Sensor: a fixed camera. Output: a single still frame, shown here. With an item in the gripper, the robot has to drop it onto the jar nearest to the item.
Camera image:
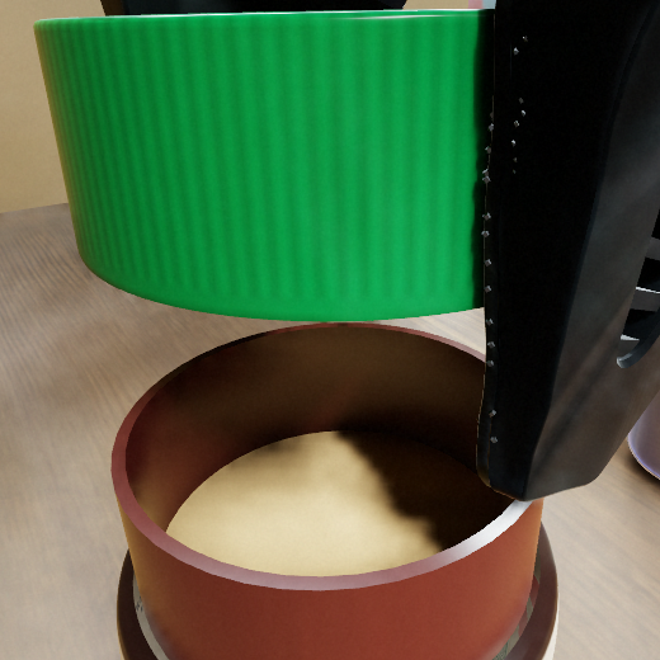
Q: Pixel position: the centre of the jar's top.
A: [333, 415]
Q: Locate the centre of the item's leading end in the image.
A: [349, 214]
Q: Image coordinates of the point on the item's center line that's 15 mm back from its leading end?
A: [346, 97]
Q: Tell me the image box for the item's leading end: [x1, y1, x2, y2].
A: [79, 163, 616, 323]
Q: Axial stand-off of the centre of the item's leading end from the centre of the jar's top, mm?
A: 26.5 mm
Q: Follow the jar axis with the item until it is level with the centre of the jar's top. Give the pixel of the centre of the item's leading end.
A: [354, 381]
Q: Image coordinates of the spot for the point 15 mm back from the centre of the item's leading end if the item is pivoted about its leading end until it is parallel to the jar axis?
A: [346, 97]
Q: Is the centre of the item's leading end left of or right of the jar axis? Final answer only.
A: Right
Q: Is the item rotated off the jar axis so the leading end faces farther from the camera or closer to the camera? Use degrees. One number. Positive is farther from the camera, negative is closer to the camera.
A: -1
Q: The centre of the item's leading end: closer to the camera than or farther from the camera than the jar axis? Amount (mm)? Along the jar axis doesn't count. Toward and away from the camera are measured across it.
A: 8.8 mm farther
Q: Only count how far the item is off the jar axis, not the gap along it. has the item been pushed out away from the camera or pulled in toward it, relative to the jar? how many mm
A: pushed out away from the camera, 8.8 mm
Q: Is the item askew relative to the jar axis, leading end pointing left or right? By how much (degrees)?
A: 0°
